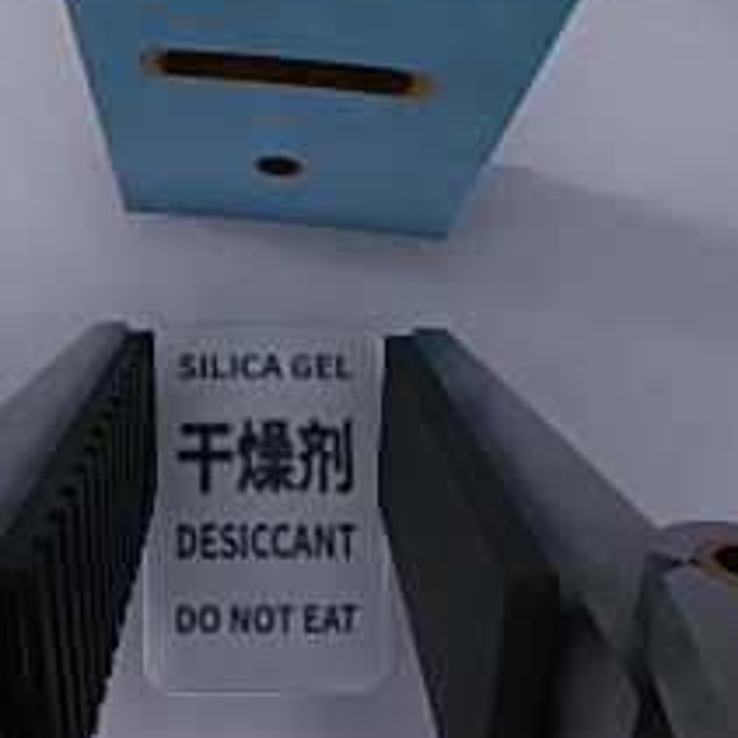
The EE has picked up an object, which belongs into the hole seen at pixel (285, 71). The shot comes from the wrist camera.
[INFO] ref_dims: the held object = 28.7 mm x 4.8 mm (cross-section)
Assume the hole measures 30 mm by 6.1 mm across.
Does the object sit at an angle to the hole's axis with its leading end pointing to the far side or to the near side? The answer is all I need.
Far side
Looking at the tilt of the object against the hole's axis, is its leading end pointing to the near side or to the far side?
Far side
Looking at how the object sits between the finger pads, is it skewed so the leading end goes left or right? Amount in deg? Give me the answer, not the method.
Left, 1°
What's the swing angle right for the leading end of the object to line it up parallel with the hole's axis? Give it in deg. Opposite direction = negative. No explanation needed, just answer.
5
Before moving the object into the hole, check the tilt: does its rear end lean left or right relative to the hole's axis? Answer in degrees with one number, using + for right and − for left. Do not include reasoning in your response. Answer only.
5
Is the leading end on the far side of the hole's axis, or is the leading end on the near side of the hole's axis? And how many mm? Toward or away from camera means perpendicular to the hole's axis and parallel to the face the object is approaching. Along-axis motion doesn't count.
Far side, 16.8 mm
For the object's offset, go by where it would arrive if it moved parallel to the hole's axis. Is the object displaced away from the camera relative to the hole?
Yes
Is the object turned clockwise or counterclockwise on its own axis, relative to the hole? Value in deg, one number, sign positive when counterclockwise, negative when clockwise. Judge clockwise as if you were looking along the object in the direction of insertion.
0
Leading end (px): [265, 322]
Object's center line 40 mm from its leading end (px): [266, 649]
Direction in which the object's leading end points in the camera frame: [-0.01, -0.99, 0.12]
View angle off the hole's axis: 59°
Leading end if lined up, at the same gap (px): [265, 277]
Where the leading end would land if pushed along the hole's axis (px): [283, 136]
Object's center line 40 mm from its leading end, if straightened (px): [235, 648]
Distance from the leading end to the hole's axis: 16.8 mm
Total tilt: 7°
